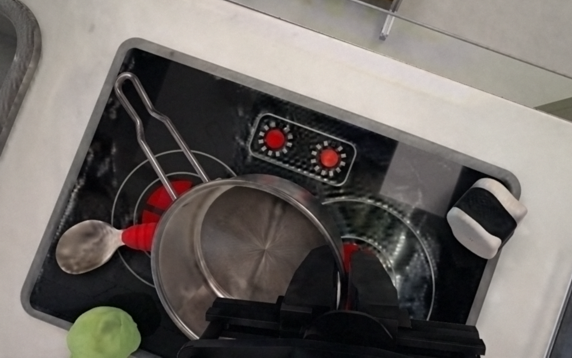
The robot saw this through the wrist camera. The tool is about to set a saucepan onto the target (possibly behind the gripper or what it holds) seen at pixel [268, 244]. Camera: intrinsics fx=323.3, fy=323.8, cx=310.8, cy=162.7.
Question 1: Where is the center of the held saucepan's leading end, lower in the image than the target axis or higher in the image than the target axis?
higher
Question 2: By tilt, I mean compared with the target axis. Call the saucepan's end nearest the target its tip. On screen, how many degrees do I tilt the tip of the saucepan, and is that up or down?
15.8°, down
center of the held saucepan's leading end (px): (265, 248)
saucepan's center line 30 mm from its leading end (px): (244, 279)
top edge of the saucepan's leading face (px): (258, 174)
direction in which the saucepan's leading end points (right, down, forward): [0.19, -0.22, 0.96]
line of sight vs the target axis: 14.1°
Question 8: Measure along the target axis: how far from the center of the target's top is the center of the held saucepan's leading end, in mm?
Unclear from nearly end-on: about 11 to 34 mm. A side view would settle it.
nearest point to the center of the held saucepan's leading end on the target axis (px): (261, 253)
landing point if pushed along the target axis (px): (271, 240)
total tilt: 18.8°
